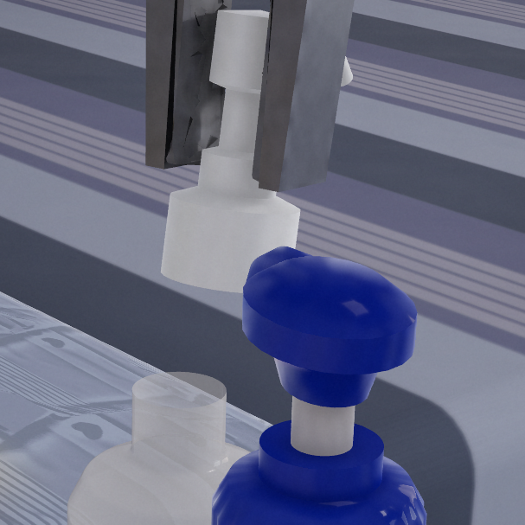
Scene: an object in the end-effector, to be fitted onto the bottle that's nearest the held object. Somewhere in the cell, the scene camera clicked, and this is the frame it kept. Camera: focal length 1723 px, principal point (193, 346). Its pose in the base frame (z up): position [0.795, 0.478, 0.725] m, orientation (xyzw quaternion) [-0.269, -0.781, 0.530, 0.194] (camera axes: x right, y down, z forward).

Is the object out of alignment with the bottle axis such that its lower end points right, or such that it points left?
Left
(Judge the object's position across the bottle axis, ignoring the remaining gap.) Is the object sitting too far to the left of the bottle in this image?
No
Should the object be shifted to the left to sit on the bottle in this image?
Yes
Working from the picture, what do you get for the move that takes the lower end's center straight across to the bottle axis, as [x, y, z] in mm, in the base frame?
[1.7, -11.3, 0.0]
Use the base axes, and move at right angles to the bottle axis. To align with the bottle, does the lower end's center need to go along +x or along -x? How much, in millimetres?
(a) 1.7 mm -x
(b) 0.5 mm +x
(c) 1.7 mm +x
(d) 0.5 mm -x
c
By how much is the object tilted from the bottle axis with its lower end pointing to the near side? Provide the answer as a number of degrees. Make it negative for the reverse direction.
10
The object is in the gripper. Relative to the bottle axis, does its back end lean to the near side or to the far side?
Far side
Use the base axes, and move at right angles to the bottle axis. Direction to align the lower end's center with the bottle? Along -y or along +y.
-y
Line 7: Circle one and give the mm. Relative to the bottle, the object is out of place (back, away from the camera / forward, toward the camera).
Forward, toward the camera, 7.6 mm
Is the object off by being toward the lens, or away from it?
Toward the lens, 7.6 mm.
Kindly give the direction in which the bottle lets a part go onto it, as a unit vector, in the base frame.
[0.00, 0.00, -1.00]
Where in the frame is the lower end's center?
(224, 281)
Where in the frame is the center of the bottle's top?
(178, 450)
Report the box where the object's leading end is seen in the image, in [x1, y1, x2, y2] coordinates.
[160, 267, 288, 296]
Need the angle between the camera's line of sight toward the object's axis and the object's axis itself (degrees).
81 deg
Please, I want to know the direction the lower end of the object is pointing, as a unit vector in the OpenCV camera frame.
[-0.15, 0.97, 0.20]
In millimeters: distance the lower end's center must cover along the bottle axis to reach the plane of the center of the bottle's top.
39.4 mm
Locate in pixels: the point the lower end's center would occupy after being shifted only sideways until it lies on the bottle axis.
(181, 267)
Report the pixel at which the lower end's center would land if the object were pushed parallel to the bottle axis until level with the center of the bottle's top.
(220, 467)
